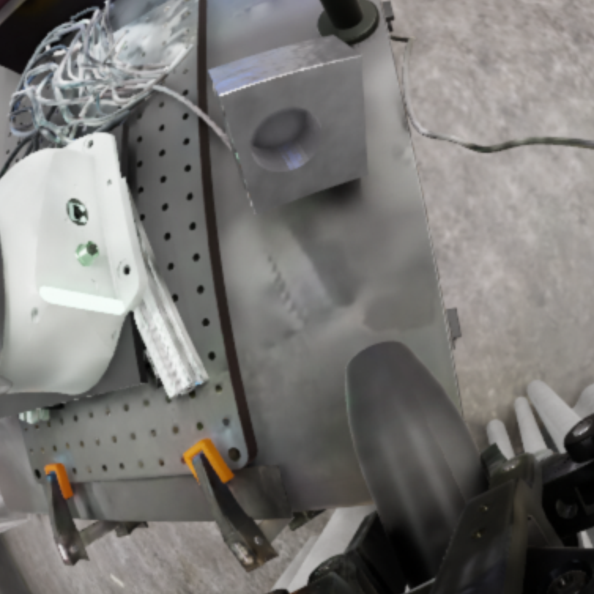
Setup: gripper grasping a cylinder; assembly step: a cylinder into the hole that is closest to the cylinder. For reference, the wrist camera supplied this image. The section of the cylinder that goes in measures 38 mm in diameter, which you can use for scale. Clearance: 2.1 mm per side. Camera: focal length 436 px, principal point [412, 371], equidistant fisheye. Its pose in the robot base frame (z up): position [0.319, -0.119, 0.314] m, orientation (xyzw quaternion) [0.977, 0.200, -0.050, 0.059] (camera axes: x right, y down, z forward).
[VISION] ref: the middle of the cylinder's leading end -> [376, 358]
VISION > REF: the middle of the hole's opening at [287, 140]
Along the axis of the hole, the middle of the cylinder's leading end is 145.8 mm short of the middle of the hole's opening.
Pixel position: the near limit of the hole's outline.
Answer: [272, 113]
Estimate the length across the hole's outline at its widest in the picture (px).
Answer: 75
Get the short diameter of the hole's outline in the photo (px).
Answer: 60
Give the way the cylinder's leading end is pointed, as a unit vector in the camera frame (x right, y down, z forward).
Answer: [-0.38, -0.83, 0.41]
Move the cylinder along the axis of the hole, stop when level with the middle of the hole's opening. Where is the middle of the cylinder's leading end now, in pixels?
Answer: [268, 158]
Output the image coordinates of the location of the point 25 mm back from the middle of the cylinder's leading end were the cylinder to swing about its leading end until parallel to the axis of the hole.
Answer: [407, 415]
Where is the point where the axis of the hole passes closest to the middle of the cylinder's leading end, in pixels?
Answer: [406, 334]
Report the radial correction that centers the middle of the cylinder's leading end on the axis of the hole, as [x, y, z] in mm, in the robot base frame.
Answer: [7.2, 12.6, 1.7]
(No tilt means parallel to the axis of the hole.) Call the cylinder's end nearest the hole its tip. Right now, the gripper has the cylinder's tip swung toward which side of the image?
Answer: Right
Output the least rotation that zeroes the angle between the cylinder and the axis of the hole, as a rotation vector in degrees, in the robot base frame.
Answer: [-1, 3, 5]
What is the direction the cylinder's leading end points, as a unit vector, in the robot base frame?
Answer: [-0.71, 0.56, -0.43]
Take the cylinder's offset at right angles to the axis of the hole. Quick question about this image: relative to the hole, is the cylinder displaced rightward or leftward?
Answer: It's displaced leftward.
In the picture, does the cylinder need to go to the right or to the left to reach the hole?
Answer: It needs to go to the right.
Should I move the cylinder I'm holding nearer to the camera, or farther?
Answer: I should move it nearer.
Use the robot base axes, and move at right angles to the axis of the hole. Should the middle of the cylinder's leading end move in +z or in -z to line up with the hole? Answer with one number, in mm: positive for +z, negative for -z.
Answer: 1.7
